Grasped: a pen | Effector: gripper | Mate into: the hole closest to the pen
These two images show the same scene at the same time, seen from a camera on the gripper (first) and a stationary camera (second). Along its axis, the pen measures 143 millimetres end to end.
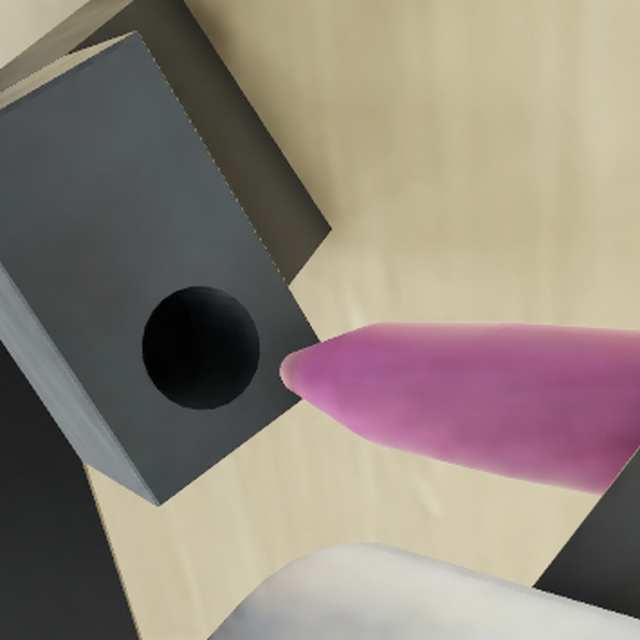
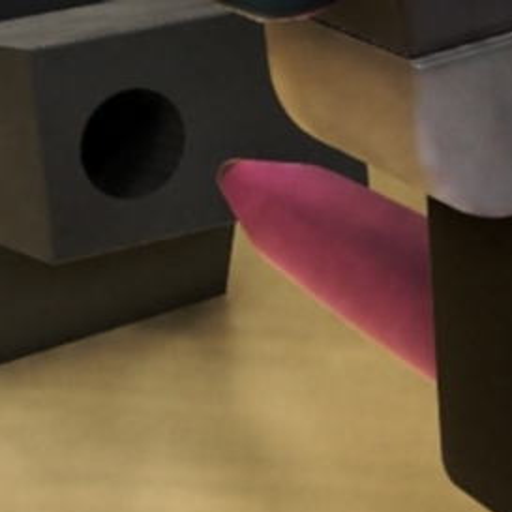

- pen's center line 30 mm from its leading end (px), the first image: (535, 403)
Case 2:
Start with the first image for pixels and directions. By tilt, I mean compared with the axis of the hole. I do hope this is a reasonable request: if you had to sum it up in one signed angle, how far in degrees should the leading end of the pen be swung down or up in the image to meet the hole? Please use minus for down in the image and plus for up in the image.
+4°
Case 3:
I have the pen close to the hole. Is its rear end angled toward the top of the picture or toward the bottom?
Top
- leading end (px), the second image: (228, 172)
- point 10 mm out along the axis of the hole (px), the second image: (179, 155)
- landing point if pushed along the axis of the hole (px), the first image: (208, 348)
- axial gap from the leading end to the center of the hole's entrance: 20.2 mm
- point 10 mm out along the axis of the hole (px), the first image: (240, 358)
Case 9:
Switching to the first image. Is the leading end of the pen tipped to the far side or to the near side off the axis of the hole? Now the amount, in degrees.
near side, 9 degrees
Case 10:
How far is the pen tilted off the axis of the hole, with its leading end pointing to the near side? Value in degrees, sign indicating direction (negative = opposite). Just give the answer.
9
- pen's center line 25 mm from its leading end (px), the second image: (366, 257)
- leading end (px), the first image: (291, 371)
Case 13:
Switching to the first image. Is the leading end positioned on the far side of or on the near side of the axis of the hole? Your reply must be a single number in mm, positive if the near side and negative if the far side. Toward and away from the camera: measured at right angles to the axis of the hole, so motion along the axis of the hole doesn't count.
-0.6
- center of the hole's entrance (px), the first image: (202, 348)
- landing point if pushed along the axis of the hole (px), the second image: (130, 149)
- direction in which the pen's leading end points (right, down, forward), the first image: [-0.63, 0.00, 0.77]
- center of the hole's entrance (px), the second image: (133, 144)
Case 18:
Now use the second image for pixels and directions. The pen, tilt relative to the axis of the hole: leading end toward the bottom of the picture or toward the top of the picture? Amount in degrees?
up, 10 degrees
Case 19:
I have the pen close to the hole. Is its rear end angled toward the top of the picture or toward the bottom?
Bottom
